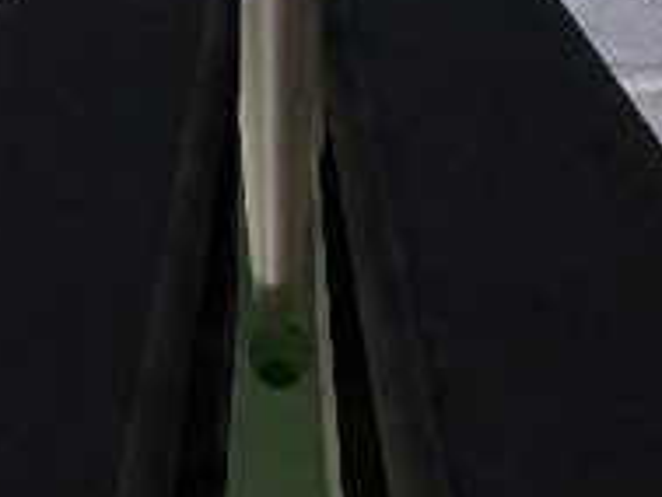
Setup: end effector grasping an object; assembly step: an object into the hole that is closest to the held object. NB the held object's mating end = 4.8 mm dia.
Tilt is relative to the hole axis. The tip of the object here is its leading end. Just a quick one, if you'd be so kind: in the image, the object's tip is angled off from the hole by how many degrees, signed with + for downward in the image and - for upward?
+6°
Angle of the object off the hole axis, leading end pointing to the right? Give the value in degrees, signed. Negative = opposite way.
1
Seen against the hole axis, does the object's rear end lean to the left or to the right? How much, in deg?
Left, 1°
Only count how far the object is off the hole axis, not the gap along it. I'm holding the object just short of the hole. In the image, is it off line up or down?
up
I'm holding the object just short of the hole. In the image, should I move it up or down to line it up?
down
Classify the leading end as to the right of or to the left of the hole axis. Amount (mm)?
0 mm
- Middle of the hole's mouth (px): [279, 353]
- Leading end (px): [277, 301]
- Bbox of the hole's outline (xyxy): [248, 319, 310, 387]
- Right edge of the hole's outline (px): [311, 353]
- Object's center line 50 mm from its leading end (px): [276, 104]
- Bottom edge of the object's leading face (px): [276, 326]
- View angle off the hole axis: 6°
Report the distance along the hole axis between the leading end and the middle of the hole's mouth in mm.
Unclear when looking along the axis: probably 0 to 15 mm. A look from the side would help.
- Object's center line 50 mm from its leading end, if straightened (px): [288, 185]
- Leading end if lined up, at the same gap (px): [280, 350]
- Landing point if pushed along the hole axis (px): [277, 305]
